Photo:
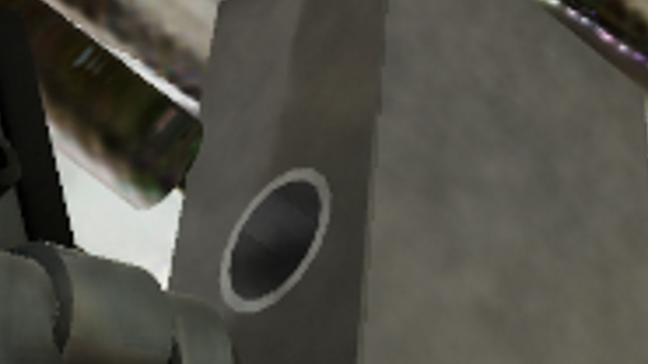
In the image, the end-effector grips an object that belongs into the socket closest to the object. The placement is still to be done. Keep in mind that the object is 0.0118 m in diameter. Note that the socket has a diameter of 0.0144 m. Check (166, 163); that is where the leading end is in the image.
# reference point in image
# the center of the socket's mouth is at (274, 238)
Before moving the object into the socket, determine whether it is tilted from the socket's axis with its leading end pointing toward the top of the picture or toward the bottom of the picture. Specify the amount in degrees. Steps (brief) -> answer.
Leading end at (166, 163)
10 mm back along its center line: (98, 111)
If it were straight, that would be at (98, 114)
The difference has a component of 2.2 px toward the top of the picture
At about 9.41 px/mm, that's 2.2 / 9.41 = 0.2 mm
Its back end leans asin(0.2 / 10) = 1° that way, so its leading end points toward the bottom of the picture
Answer: down, 1°

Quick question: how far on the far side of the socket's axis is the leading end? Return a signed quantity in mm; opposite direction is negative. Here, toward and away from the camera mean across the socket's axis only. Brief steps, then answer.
Leading end at (166, 163), socket at (274, 238)
Gap along the axis ≈ 14.3 mm
Pushed straight in, it lands at (261, 231)
Its miss has a component of 14.7 px to the far side
Scale that way ≈ 4.71 px/mm
Offset = 14.7 / 4.71 = 3.1 mm
Answer: +3.1
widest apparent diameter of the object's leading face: 110 px
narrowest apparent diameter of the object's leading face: 43 px
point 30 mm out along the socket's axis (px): (68, 91)
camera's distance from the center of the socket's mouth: 18.9 cm
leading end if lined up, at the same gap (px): (178, 169)
